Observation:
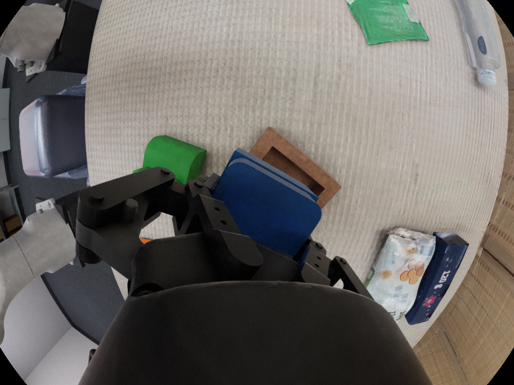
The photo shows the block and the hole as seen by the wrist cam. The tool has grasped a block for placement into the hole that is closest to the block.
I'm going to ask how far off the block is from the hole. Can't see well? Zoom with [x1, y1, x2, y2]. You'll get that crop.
[180, 70, 390, 280]
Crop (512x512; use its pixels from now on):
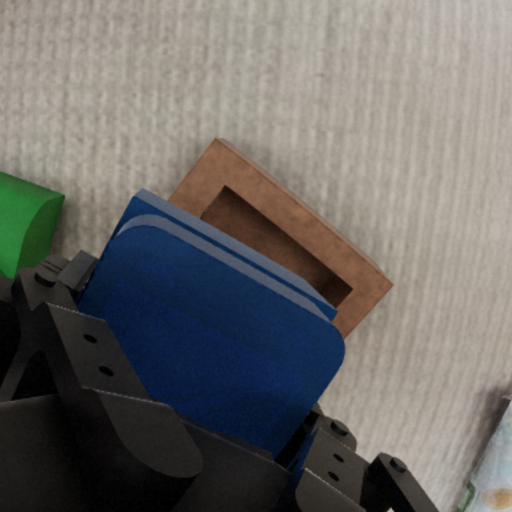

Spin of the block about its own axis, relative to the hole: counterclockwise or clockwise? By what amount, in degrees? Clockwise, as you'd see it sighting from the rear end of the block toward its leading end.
8 deg counterclockwise

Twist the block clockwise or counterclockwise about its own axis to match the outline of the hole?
Clockwise

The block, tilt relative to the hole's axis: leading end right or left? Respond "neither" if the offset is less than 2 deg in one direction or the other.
Left

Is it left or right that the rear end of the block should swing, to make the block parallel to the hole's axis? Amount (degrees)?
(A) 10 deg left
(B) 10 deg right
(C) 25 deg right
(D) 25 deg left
A

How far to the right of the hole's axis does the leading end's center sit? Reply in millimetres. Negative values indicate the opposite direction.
-19.0

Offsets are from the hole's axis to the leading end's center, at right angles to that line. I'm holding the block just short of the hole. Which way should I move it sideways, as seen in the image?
Right.

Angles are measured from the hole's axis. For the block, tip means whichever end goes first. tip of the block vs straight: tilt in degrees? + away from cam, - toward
+5°

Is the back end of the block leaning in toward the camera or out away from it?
toward

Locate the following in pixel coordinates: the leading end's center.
(179, 313)

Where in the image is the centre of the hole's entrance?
(239, 299)

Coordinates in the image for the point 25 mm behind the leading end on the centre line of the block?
(180, 339)

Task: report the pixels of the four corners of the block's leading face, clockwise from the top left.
(141, 187), (304, 279), (212, 423), (57, 346)

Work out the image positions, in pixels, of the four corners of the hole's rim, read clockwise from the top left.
(225, 184), (353, 289), (250, 399), (129, 308)

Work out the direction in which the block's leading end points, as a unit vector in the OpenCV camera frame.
[-0.03, -0.27, 0.96]

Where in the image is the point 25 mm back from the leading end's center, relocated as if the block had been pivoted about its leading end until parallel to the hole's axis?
(164, 342)

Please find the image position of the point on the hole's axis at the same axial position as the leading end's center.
(233, 328)

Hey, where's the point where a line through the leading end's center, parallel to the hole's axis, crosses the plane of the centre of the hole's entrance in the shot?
(192, 287)

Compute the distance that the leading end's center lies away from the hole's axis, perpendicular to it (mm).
19.1
